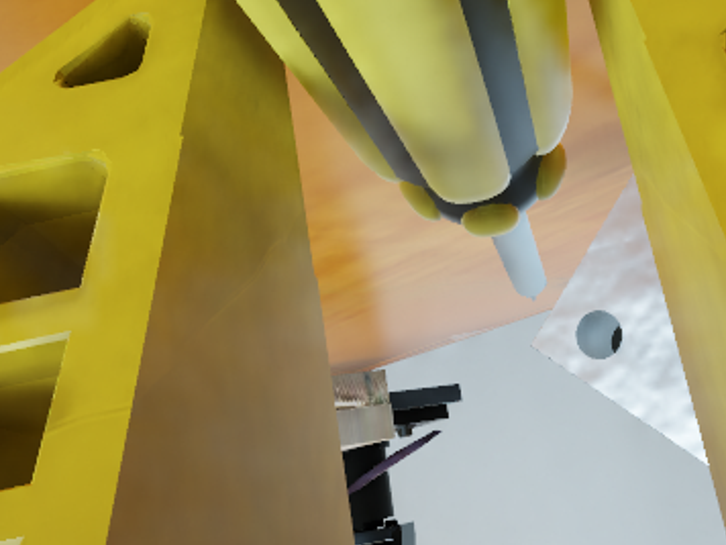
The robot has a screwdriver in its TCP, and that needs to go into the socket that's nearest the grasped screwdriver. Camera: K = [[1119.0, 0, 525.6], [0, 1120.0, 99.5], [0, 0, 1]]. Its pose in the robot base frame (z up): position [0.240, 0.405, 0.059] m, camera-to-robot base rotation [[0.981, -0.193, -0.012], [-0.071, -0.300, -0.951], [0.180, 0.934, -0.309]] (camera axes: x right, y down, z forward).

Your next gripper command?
Swing the screwdriver's rear end 13° left and 5° down in the image, pivoting on its leading end. Move the screwdriver 4.5 mm right and 5.4 mm down in the image. Then push it straight in.
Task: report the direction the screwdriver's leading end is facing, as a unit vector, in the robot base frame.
[0.00, -1.00, 0.05]
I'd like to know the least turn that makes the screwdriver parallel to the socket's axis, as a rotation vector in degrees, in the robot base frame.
[3, 1, 13]
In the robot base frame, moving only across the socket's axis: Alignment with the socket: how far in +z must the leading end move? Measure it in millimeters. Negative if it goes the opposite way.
6.2
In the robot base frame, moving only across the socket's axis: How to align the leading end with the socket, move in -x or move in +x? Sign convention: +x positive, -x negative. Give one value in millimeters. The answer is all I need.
3.3
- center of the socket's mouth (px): (598, 334)
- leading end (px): (534, 294)
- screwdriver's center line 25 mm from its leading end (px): (523, 265)
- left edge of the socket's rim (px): (575, 335)
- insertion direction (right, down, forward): [0.29, 0.25, 0.92]
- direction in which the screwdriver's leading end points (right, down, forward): [0.08, 0.34, 0.94]
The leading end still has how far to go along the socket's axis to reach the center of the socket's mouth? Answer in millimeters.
Can't tell exactly from nearly end-on: roughly 19 to 43 mm. A look from the side would help.
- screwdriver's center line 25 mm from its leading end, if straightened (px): (488, 280)
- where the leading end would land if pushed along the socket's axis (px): (576, 307)
